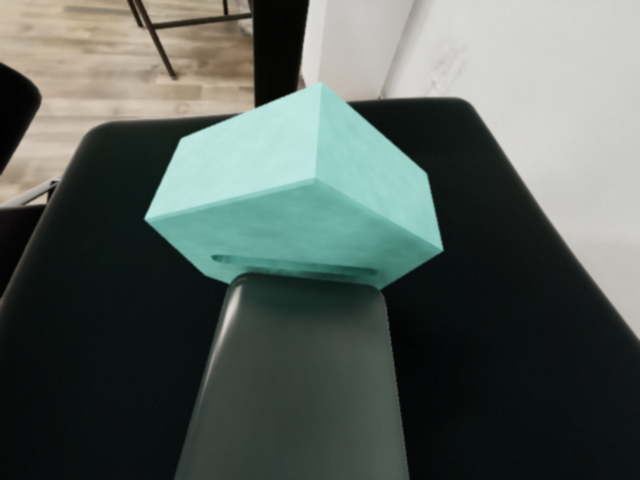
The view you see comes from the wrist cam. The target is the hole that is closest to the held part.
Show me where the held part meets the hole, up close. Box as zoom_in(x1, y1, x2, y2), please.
zoom_in(120, 100, 500, 480)
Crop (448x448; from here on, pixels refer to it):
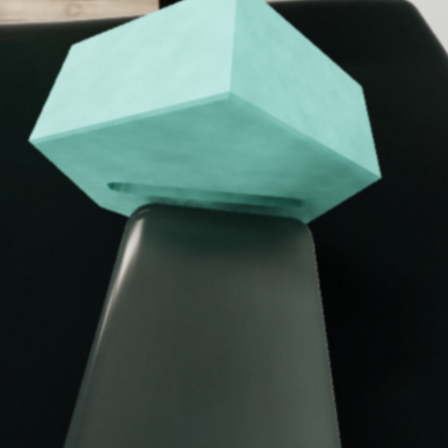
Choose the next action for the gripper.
Swing the held part's rear end 8.0° away from the camera, pivoting on its leading end. Move the held part 5.0 mm left and 10.3 mm towards the camera. Then push it straight in.
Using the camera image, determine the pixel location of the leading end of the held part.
[224, 211]
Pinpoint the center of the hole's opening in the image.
[211, 196]
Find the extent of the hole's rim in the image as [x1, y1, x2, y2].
[109, 182, 308, 207]
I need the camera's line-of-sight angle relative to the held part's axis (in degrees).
65.9
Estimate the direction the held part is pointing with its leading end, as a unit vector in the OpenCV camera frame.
[0.03, -0.83, 0.56]
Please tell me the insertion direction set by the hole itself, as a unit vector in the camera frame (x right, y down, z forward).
[0.05, -0.90, 0.44]
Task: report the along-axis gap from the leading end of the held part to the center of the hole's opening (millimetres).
2.0
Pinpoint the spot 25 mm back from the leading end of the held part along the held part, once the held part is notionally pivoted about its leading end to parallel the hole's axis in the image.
[219, 287]
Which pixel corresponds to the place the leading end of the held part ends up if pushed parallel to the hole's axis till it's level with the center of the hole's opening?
[225, 206]
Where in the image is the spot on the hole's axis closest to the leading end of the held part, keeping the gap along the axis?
[210, 201]
